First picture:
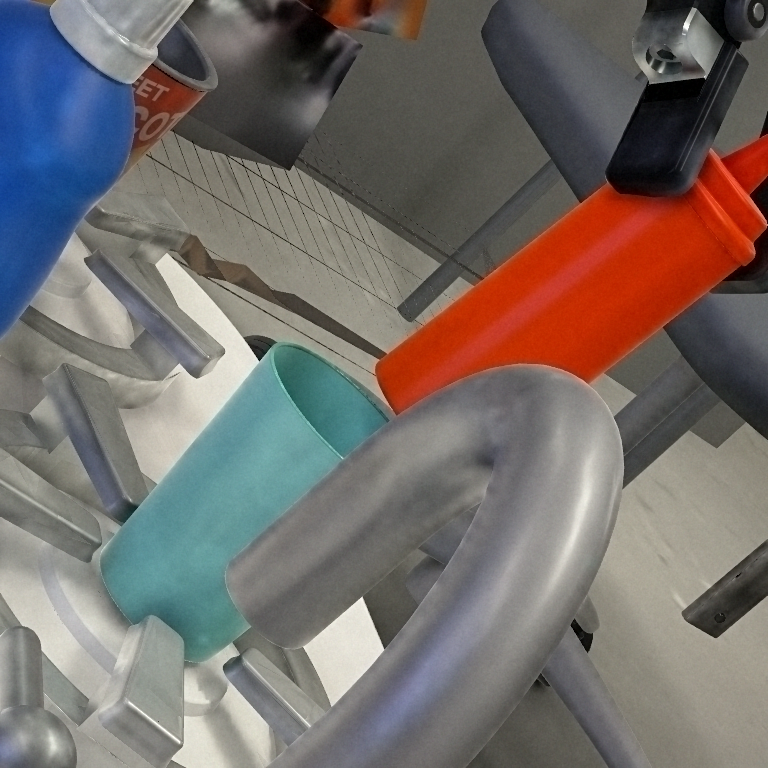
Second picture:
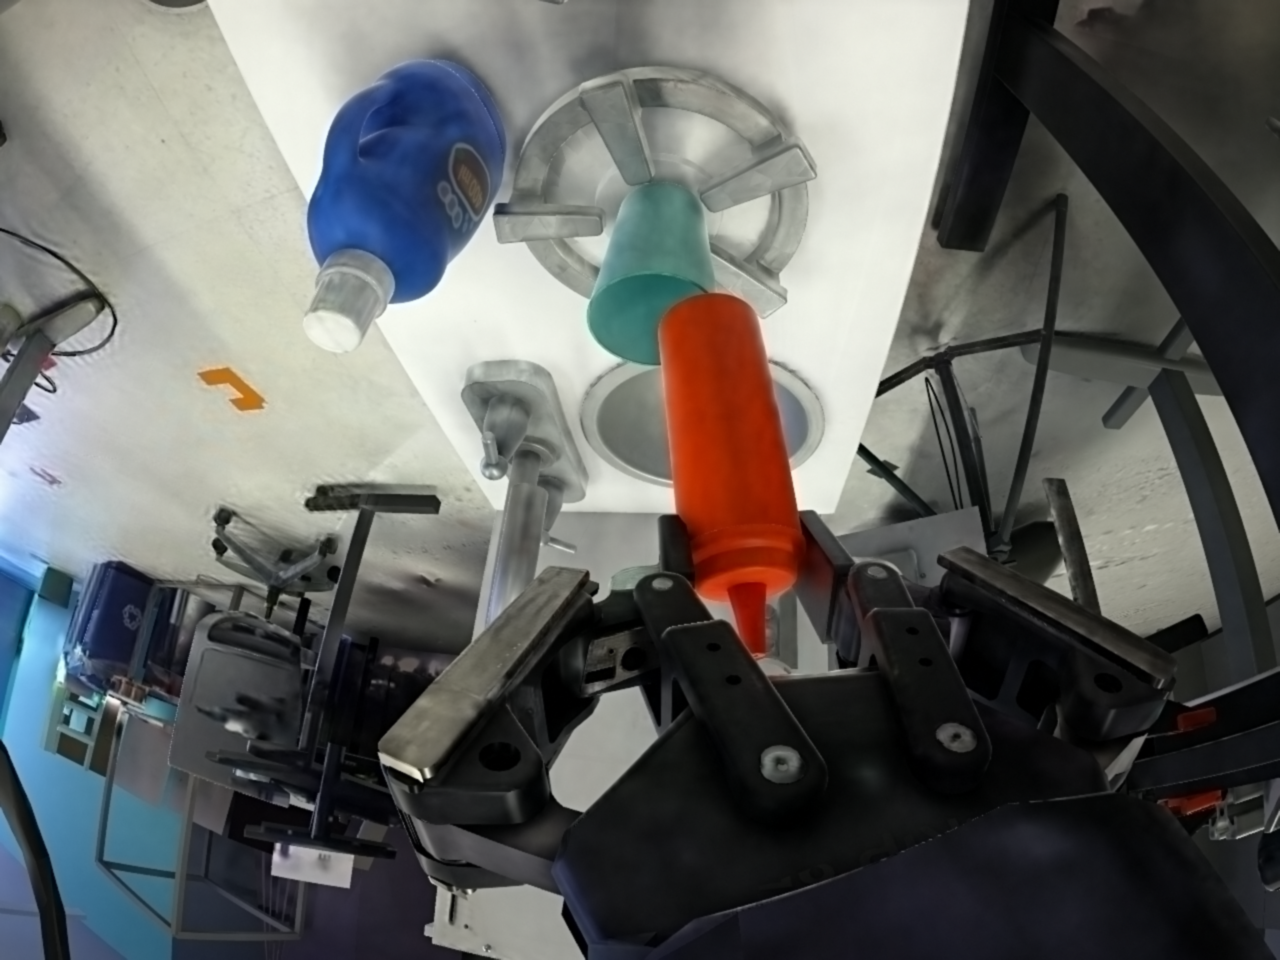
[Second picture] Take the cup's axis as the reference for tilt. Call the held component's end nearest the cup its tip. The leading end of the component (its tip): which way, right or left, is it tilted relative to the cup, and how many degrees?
Left, 7°
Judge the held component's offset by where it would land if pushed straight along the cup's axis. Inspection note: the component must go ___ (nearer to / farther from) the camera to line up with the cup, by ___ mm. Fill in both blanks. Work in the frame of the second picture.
Farther from, 5.9 mm
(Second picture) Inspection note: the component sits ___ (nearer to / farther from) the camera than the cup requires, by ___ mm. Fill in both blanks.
Nearer to, 5.9 mm
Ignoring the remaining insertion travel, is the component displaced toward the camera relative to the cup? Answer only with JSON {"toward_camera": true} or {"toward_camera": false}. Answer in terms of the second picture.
{"toward_camera": true}
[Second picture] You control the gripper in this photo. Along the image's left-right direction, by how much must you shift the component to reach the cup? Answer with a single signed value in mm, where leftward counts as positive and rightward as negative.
+19.2 mm
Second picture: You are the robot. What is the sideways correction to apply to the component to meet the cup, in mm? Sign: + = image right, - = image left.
-19.2 mm
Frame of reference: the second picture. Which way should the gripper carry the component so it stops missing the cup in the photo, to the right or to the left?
It should carry it to the left.
